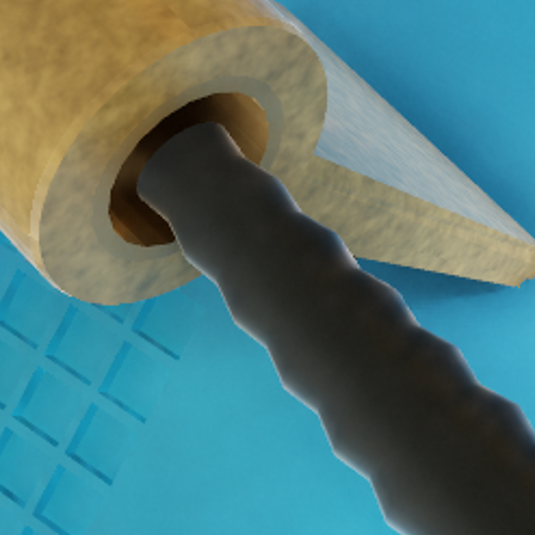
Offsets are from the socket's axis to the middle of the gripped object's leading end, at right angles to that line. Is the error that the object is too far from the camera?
No
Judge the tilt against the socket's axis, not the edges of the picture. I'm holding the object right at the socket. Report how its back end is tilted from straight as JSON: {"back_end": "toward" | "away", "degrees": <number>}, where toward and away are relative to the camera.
{"back_end": "away", "degrees": 7}
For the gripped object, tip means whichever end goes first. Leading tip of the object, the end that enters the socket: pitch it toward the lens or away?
Away
